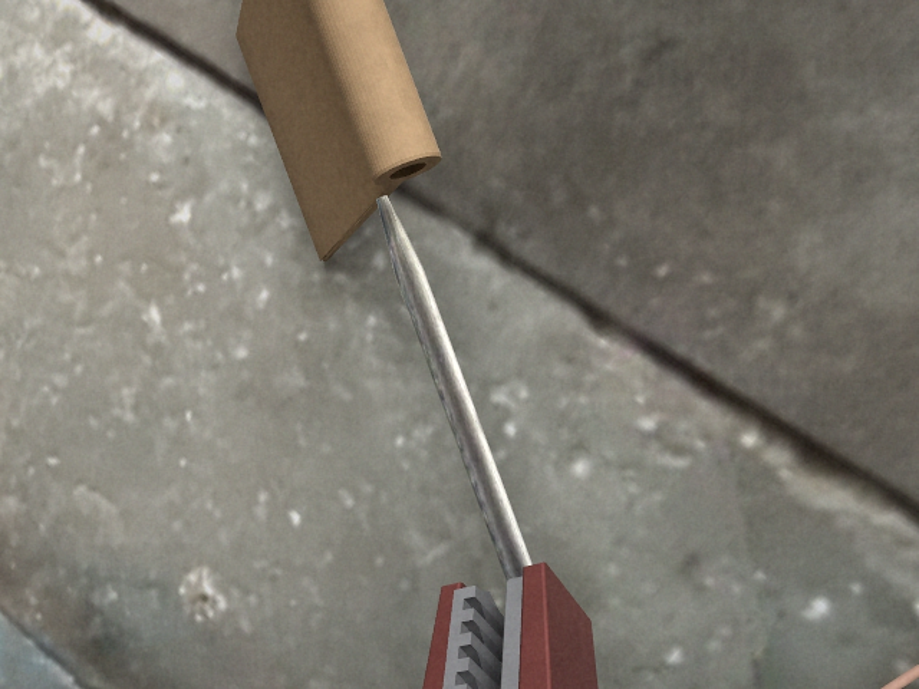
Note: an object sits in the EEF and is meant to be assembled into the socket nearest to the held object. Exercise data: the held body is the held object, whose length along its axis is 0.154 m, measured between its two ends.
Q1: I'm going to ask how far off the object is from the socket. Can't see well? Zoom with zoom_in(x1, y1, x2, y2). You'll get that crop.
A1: zoom_in(260, 110, 480, 330)
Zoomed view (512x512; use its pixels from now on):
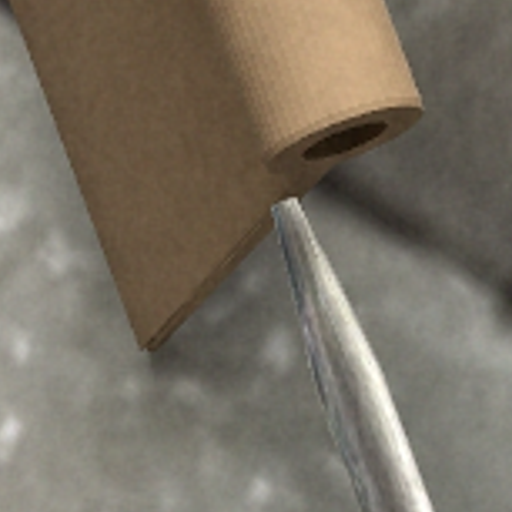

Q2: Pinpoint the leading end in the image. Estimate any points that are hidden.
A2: (284, 203)

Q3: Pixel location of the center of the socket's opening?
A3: (345, 141)

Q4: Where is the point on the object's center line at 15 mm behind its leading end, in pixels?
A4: (353, 392)

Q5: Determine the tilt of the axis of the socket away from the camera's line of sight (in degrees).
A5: 77°

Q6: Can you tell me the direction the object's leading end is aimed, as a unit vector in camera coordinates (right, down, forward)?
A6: [-0.35, -0.94, 0.00]

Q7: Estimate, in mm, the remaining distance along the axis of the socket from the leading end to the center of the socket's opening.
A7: 0.9 mm

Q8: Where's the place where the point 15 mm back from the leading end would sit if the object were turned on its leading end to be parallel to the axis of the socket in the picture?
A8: (354, 391)

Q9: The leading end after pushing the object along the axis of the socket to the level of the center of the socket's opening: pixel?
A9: (280, 192)

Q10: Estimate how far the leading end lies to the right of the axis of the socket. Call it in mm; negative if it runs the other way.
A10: -5.7

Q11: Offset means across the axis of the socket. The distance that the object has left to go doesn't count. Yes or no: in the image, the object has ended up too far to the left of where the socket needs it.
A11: Yes

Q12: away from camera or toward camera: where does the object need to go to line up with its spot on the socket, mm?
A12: toward camera, 8.3 mm

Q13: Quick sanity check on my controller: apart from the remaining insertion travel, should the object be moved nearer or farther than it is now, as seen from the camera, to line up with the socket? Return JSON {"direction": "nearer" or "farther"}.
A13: {"direction": "nearer"}

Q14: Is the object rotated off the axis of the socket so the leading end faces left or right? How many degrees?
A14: 0°
